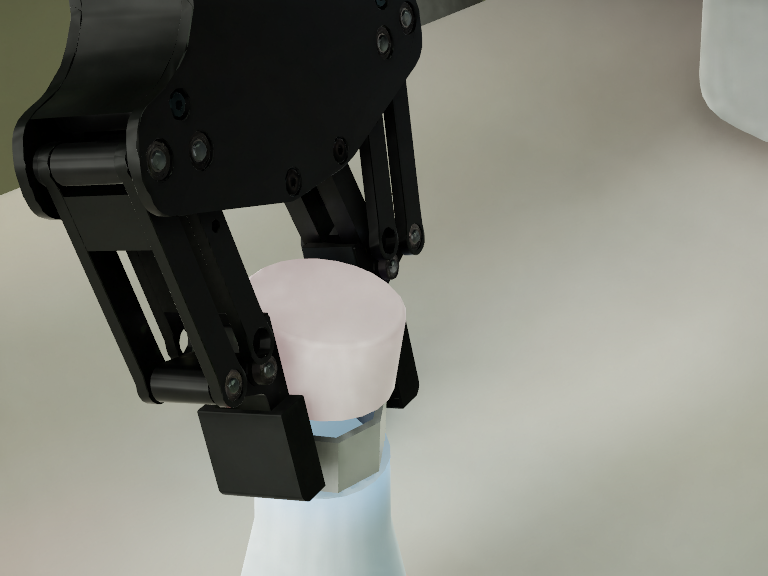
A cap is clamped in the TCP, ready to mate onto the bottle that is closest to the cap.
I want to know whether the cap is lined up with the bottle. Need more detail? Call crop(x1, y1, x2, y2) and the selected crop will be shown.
crop(110, 190, 410, 490)
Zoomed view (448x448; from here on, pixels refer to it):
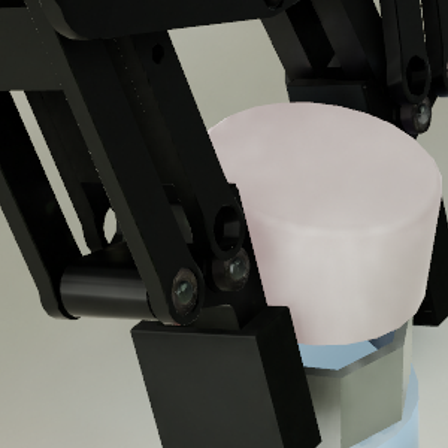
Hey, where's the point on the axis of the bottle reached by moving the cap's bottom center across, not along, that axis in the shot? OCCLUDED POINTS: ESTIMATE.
(317, 275)
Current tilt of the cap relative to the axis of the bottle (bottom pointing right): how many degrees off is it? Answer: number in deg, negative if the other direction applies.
-7
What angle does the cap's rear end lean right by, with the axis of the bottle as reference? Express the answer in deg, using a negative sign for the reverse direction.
7
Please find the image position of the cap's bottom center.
(304, 272)
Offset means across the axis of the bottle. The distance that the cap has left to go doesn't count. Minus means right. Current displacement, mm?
2 mm
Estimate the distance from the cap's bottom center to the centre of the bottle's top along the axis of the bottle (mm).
6
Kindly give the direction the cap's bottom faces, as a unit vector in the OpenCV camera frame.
[-0.14, 0.85, 0.51]
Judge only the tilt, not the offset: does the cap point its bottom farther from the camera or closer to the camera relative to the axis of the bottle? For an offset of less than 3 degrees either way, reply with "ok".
closer
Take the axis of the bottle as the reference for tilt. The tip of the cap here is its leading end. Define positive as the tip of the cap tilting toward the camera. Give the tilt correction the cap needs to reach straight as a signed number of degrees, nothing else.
-7
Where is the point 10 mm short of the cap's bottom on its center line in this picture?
(314, 204)
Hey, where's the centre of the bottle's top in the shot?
(317, 310)
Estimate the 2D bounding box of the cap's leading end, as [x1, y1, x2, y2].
[182, 205, 424, 345]
